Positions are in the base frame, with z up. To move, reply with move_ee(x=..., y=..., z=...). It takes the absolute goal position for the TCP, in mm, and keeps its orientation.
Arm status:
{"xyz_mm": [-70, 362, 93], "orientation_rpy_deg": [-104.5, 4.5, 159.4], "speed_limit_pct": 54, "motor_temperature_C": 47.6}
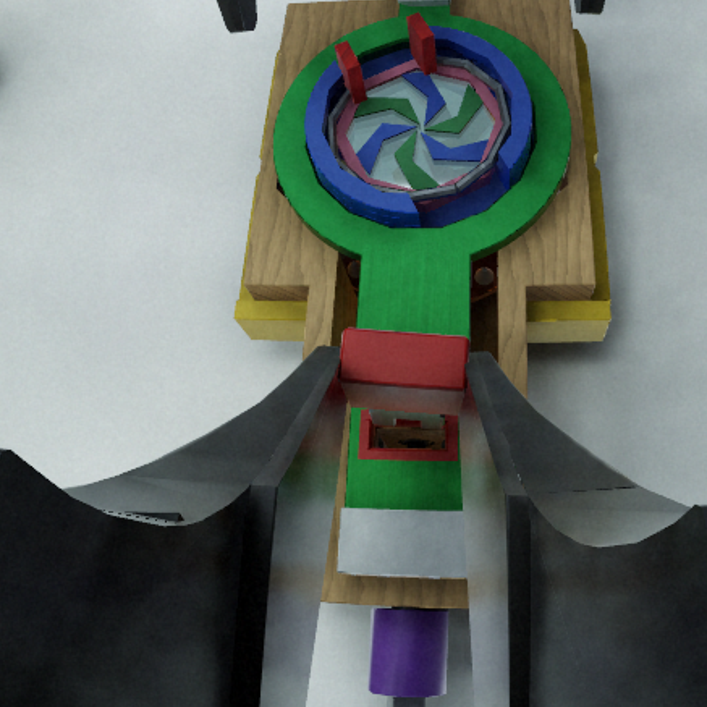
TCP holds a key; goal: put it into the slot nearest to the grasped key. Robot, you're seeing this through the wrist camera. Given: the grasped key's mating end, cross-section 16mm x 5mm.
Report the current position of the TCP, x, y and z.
[-70, 362, 93]
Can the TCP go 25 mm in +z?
move_ee(x=-70, y=362, z=118)
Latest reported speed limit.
54%
